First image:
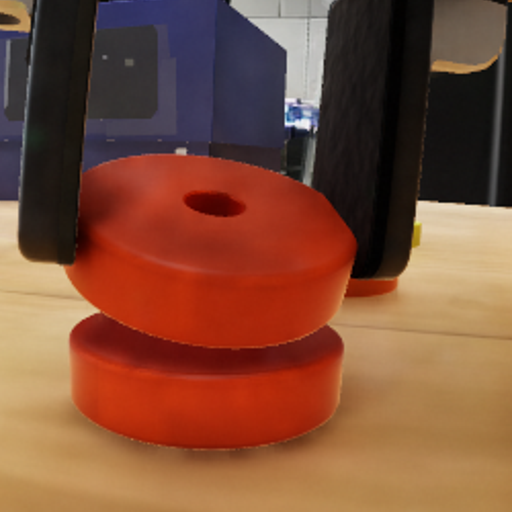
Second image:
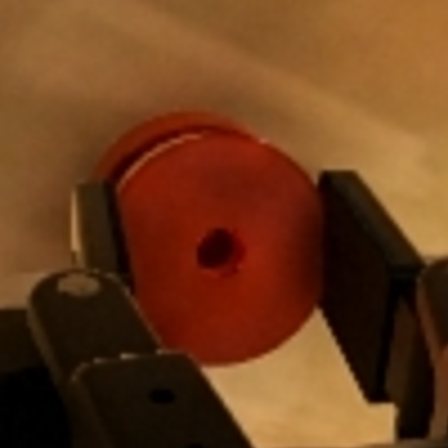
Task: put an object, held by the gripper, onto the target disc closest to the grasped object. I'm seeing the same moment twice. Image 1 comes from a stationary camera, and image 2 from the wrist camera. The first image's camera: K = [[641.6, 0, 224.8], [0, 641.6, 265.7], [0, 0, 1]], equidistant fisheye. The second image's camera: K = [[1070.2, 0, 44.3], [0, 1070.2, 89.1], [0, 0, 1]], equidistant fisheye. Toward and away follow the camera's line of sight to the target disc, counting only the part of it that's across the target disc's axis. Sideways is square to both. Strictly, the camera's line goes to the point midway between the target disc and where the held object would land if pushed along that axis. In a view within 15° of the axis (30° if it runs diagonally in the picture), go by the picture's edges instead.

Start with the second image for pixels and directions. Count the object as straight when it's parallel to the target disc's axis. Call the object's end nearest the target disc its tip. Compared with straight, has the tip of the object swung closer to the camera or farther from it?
farther
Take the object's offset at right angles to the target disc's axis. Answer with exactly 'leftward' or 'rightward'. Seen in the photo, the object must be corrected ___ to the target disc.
leftward
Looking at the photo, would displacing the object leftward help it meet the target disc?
Yes
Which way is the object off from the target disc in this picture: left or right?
right
